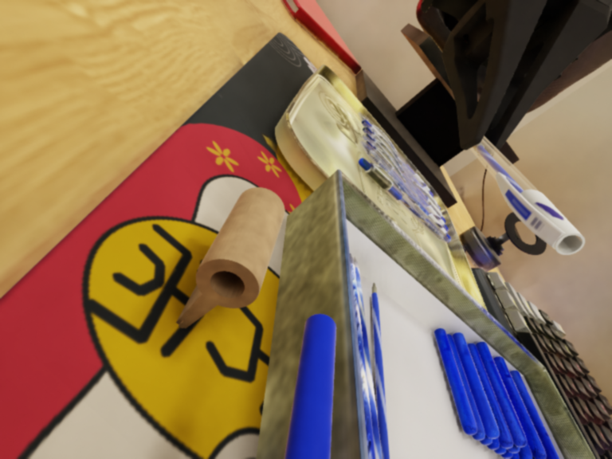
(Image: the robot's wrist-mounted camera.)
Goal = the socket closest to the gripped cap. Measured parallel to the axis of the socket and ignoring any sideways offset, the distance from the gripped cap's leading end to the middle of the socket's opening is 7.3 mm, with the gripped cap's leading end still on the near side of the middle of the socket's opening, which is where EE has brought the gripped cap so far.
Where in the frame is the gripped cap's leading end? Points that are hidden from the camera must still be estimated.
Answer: (320, 324)
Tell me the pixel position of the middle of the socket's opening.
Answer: (227, 284)
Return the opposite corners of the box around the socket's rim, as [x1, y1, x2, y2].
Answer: [210, 271, 244, 297]
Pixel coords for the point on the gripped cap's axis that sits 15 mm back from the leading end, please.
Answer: (314, 386)
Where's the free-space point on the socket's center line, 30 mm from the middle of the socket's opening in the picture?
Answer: (171, 411)
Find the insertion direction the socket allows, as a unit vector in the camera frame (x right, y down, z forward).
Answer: [0.11, -0.54, 0.83]
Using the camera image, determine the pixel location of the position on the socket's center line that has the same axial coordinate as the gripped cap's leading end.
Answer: (216, 308)
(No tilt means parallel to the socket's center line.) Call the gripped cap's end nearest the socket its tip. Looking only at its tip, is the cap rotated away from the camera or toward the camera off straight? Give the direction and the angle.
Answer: Away from the camera, 4°
